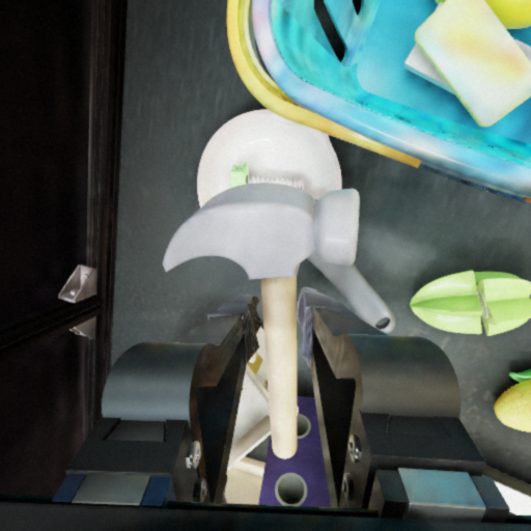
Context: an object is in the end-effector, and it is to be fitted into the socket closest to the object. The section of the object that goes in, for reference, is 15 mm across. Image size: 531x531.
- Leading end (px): (284, 447)
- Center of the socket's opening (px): (291, 489)
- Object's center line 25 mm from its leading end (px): (283, 420)
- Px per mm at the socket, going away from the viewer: 1.5
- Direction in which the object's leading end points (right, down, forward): [0.06, 0.86, 0.50]
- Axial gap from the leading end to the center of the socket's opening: 66 mm
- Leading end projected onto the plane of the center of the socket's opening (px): (291, 502)
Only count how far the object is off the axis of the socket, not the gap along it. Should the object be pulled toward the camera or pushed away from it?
pushed
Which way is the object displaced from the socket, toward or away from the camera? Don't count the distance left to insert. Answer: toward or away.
toward
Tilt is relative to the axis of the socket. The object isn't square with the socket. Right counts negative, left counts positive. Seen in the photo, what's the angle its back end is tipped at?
-2.1°
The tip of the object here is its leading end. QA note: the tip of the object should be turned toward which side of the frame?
Right
